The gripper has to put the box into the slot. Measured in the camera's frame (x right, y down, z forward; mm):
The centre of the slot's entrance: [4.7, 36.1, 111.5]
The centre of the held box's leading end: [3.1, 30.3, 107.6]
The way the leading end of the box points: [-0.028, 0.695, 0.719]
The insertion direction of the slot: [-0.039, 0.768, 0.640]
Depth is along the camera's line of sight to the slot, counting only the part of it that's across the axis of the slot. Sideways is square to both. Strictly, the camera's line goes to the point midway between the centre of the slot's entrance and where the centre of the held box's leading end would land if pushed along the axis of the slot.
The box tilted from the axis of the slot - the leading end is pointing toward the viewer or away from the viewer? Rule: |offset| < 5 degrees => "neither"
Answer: Away

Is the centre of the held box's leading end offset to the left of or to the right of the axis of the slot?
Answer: Left

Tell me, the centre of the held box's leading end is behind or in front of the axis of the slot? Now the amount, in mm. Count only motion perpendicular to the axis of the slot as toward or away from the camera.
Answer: Behind, 0.4 mm
